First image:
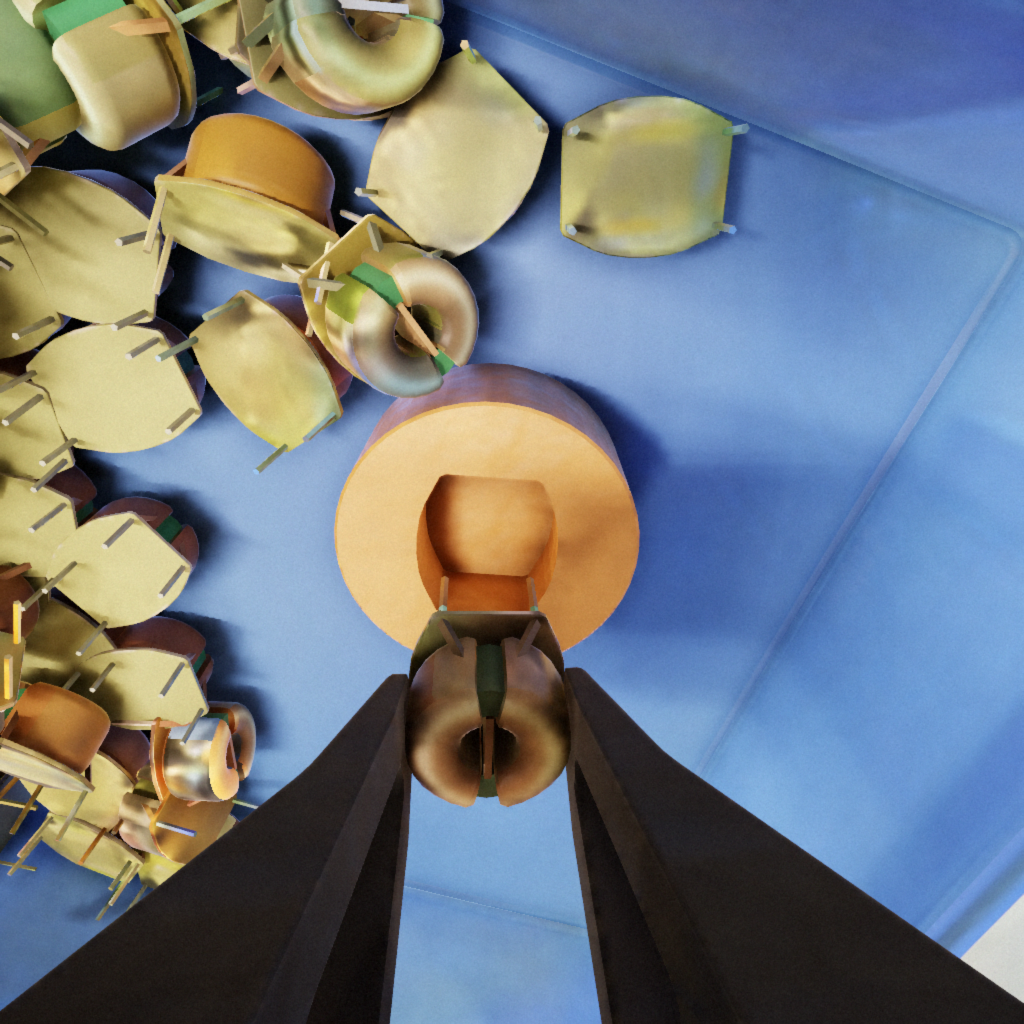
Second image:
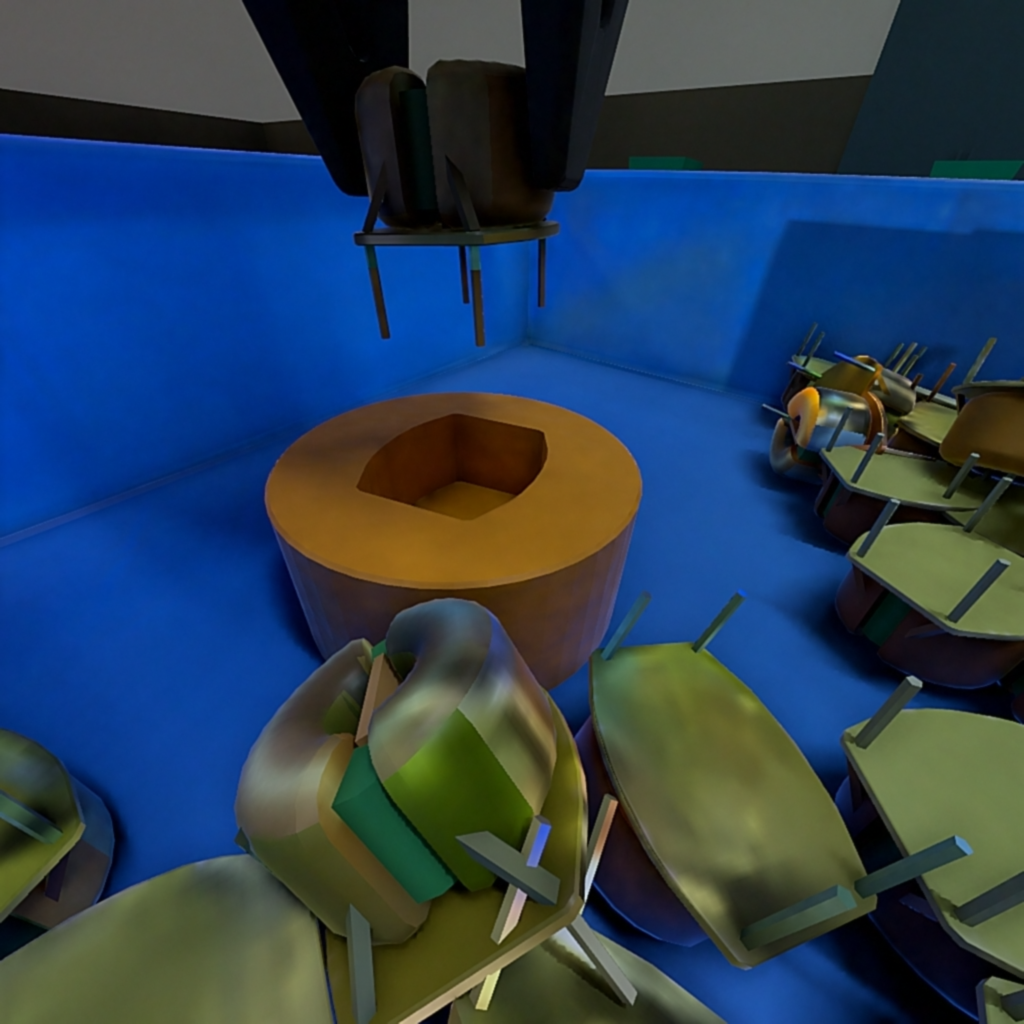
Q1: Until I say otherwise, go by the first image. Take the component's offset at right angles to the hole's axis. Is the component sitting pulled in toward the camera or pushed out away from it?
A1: Pushed out away from the camera, 7.6 mm.
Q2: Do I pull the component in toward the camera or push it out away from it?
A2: Pull it in toward the camera, 7.6 mm.
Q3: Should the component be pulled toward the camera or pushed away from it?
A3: pulled
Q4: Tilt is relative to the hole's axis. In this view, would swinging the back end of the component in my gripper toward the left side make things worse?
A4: No
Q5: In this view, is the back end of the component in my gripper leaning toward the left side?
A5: No
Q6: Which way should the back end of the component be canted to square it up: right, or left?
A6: It should be canted left.
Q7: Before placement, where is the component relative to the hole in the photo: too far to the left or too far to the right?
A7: It's too far to the right.
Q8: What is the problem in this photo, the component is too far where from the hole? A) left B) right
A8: B
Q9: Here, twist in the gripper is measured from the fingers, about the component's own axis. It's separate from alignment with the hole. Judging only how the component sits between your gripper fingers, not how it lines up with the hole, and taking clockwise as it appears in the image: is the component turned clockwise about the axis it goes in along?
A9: Yes
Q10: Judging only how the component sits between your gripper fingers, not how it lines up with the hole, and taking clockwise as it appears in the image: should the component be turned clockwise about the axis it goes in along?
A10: No
